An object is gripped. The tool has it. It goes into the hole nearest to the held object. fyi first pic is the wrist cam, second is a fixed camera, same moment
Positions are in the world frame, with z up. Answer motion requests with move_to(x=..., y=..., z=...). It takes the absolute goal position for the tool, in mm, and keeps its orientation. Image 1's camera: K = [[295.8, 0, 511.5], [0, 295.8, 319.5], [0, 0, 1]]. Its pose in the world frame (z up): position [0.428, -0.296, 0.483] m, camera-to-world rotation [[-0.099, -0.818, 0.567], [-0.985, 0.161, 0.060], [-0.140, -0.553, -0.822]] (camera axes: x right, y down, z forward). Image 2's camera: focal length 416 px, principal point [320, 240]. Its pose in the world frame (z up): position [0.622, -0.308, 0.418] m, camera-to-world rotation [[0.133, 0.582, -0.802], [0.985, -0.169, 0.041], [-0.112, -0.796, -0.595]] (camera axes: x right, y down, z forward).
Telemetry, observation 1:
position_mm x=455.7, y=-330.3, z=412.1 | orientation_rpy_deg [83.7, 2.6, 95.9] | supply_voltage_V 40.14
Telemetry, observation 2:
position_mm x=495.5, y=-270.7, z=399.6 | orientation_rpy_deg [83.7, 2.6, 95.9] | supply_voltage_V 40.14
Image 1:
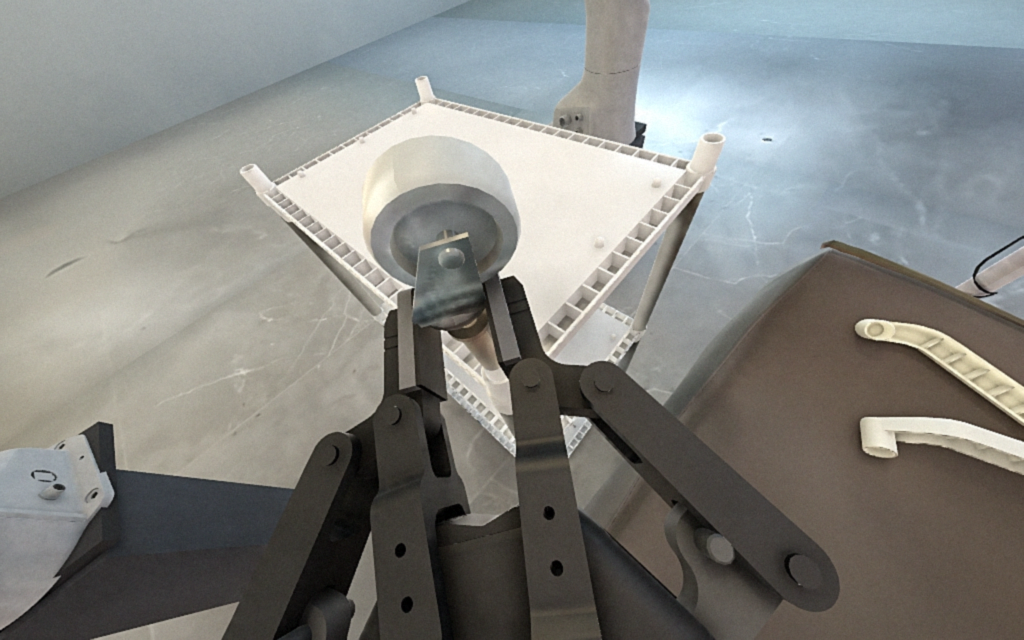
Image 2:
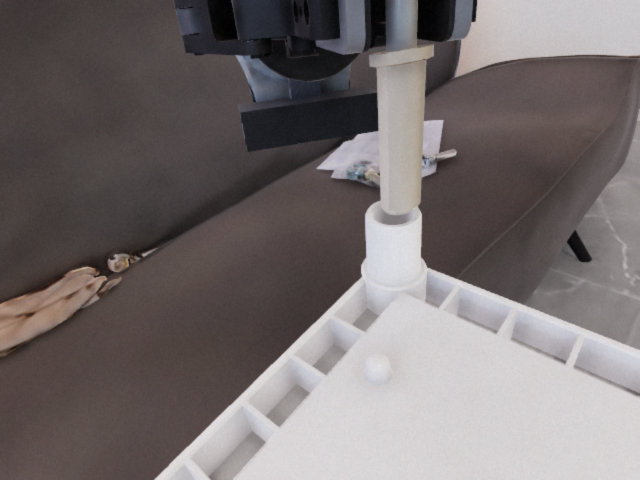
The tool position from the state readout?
x=495.5, y=-270.7, z=399.6
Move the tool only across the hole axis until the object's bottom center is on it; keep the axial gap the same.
move_to(x=492.0, y=-272.4, z=399.6)
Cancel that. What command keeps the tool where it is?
move_to(x=495.5, y=-270.7, z=399.6)
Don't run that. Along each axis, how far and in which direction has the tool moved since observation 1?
x=39.8, y=59.6, z=-12.5
